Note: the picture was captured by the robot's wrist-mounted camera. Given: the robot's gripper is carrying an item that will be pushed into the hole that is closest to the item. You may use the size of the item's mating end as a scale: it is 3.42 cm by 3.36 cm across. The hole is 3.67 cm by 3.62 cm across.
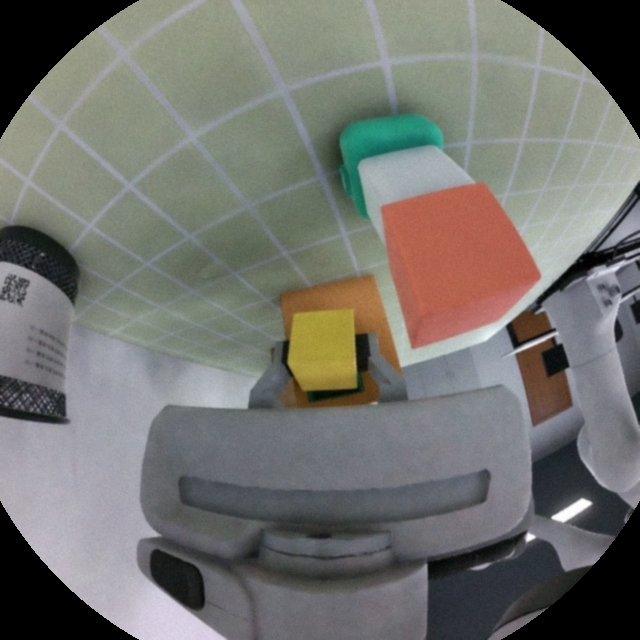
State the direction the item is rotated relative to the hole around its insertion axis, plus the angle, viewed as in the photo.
clockwise, 10°
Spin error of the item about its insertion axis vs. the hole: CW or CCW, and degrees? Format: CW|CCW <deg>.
CW 10
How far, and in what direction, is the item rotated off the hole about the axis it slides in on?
10 degrees clockwise
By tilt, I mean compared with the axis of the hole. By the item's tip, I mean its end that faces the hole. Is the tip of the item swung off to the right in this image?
Yes.
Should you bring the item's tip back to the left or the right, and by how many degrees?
The left, 3°
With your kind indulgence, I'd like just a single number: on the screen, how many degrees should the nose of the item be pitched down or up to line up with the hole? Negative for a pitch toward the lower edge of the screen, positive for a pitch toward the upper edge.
+17°
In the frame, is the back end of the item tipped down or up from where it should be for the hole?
up
